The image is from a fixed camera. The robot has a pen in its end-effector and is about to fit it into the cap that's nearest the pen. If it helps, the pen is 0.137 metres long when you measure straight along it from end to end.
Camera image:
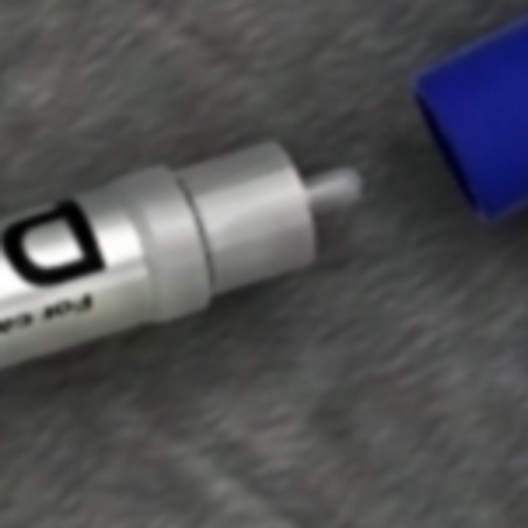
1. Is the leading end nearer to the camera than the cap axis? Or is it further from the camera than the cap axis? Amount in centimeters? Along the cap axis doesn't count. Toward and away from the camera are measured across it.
Unclear from this view: somewhere between 1.30 cm nearer and 0.50 cm further. A closer look or another angle would help.

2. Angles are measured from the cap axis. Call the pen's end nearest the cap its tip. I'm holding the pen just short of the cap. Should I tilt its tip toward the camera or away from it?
Toward the camera.

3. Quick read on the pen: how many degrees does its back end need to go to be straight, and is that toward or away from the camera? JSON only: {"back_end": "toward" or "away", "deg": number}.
{"back_end": "away", "deg": 12}

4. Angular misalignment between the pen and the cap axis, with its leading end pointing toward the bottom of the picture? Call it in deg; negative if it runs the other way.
9

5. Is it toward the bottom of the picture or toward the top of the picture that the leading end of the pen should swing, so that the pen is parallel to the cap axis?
Up

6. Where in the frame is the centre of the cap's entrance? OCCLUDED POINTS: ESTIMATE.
[447, 151]

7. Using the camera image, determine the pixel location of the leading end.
[361, 180]

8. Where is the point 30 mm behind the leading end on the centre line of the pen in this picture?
[82, 268]

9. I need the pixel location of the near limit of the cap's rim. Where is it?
[452, 148]

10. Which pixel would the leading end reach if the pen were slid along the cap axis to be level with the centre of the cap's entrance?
[443, 139]
